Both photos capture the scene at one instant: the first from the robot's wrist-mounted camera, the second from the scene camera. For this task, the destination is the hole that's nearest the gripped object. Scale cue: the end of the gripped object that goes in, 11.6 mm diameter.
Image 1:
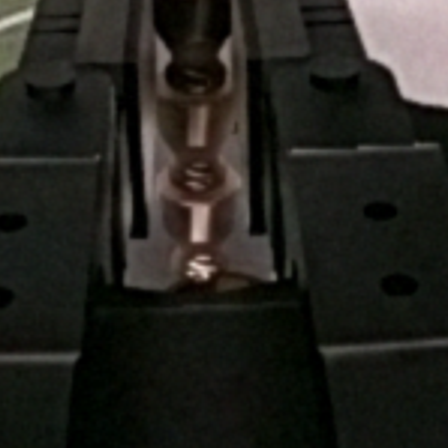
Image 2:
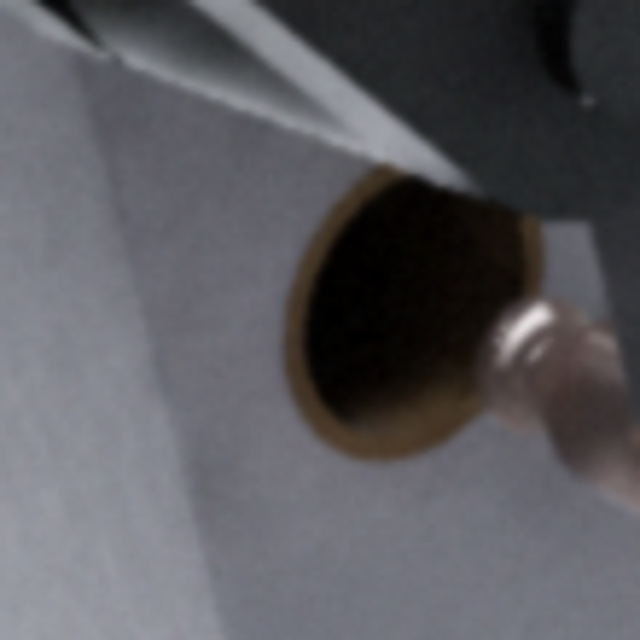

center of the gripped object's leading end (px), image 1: [201, 267]
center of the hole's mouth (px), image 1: [220, 309]
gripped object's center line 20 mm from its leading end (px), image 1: [196, 155]
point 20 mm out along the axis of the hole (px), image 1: [214, 196]
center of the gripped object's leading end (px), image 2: [523, 359]
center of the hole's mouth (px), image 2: [420, 304]
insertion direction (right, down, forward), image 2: [-0.77, -0.27, 0.58]
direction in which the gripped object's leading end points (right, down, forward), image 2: [-0.75, -0.23, 0.62]
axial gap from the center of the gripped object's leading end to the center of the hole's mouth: 5.5 mm
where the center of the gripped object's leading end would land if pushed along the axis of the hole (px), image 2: [462, 331]
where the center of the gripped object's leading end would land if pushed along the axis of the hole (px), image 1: [202, 297]

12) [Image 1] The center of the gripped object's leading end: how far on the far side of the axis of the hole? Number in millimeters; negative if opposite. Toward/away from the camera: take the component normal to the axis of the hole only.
3.4

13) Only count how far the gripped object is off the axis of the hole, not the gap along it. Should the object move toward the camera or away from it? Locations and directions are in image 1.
toward

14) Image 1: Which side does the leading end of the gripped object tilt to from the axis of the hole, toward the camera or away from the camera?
away

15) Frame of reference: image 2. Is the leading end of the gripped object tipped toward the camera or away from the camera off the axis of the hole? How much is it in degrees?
3° away
